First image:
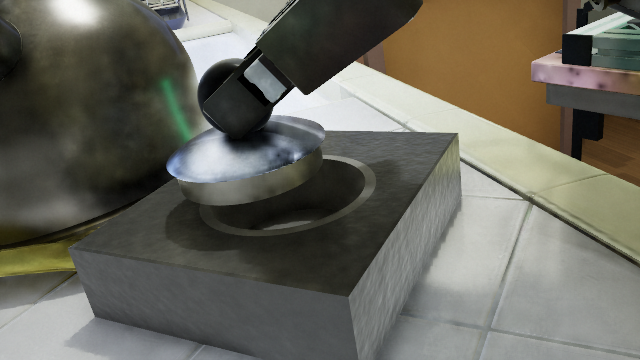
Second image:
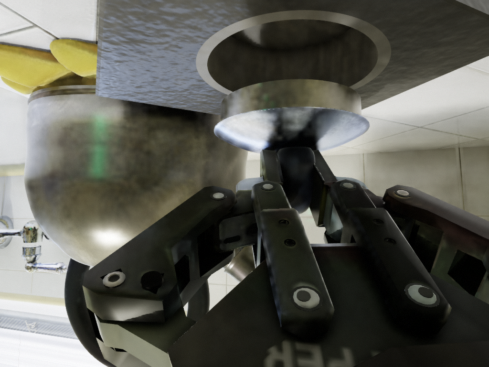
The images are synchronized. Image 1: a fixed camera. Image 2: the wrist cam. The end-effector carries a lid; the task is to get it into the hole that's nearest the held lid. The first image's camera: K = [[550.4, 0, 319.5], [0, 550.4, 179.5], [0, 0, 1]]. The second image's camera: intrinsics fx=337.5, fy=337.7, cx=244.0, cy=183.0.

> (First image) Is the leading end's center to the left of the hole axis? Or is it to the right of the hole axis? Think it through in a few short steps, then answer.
Leading end at [252, 170], hole at [287, 189]
Gap along the axis ≈ 12.9 mm
Pushed straight in, it lands at [257, 194]
Its miss has a component of 30.1 px to the left
Scale that way ≈ 2.07 px/mm
Offset = 30.1 / 2.07 = 14.5 mm
Final answer: left
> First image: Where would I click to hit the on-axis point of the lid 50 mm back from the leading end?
[227, 67]
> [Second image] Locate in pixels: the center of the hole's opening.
[289, 69]
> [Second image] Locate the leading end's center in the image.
[288, 107]
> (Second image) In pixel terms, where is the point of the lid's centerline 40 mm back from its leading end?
[289, 187]
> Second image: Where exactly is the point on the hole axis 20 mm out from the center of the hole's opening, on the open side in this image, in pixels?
[289, 111]
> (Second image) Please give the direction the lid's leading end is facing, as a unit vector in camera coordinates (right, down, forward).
[0.00, -0.99, 0.11]
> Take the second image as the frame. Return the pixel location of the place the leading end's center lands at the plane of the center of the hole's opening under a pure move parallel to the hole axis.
[288, 82]
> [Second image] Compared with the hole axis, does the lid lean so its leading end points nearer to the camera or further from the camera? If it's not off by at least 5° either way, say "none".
none
